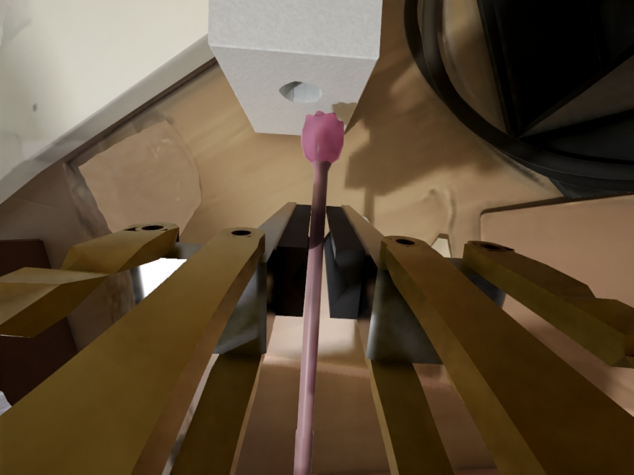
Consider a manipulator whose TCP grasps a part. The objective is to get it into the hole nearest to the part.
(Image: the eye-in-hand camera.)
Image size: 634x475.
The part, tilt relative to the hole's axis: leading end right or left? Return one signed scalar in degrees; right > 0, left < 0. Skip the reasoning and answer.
1

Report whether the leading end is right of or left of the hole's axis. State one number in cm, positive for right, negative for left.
1.17

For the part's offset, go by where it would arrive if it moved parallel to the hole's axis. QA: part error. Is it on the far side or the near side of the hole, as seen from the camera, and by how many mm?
Near side, 5.2 mm

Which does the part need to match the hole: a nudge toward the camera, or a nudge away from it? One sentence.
It needs a nudge away from the camera.
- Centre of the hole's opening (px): (301, 93)
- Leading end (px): (324, 116)
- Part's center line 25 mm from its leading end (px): (321, 169)
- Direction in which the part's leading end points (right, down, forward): [0.06, -1.00, -0.06]
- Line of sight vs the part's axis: 68 degrees
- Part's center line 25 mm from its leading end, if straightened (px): (321, 169)
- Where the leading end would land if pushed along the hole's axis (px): (325, 89)
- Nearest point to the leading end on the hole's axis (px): (300, 118)
